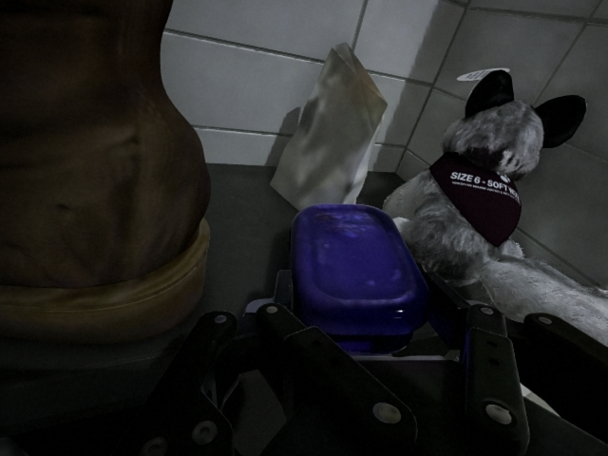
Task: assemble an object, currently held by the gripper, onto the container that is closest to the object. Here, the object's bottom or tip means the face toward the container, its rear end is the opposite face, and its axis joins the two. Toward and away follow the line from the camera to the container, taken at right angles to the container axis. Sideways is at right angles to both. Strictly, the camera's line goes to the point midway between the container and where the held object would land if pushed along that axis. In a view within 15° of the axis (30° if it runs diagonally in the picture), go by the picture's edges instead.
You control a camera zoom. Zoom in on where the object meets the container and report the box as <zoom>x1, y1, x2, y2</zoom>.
<zoom>250, 166, 540, 456</zoom>
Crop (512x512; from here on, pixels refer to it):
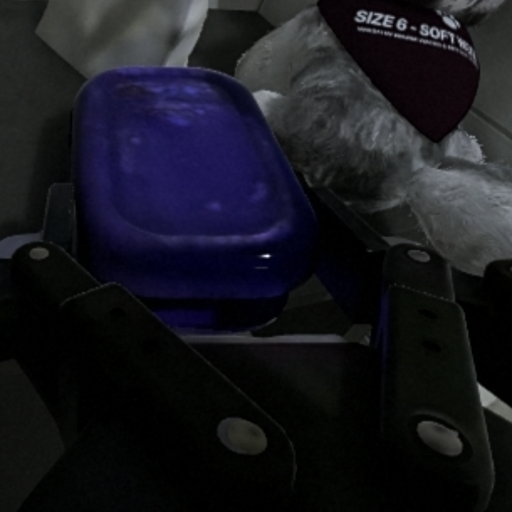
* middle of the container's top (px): [166, 184]
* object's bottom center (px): [176, 163]
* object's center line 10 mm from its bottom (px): [179, 139]
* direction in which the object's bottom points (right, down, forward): [-0.02, 0.84, 0.54]
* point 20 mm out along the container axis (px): [183, 143]
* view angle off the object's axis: 52.1°
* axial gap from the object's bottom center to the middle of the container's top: 15 mm
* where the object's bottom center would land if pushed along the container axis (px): [164, 193]
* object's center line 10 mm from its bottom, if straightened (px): [185, 141]
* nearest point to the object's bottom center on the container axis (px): [179, 155]
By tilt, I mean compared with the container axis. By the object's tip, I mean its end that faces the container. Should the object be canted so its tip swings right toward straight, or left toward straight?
Left
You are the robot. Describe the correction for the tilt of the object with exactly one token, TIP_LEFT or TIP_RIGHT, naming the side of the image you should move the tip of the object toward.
TIP_LEFT
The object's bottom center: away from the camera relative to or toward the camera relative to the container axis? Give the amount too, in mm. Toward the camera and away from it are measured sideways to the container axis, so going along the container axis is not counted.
toward, 5 mm
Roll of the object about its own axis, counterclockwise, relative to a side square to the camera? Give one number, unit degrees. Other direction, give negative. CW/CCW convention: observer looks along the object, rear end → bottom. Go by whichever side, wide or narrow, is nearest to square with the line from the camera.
13.1
